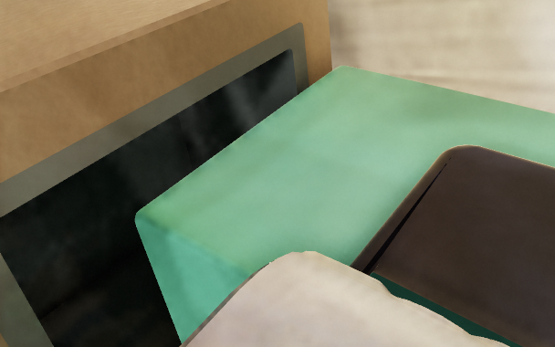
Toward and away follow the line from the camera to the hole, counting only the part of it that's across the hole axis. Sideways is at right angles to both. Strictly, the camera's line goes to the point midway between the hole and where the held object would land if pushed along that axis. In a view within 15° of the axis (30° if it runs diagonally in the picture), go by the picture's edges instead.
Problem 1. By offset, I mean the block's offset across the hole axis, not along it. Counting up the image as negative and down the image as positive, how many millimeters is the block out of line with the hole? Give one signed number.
-5.9 mm

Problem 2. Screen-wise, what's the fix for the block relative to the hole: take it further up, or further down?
Take it further down on the screen.

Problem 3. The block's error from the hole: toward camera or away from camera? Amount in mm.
Away from camera, 7.3 mm.

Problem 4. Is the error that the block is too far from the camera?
Yes

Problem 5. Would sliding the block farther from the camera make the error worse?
Yes
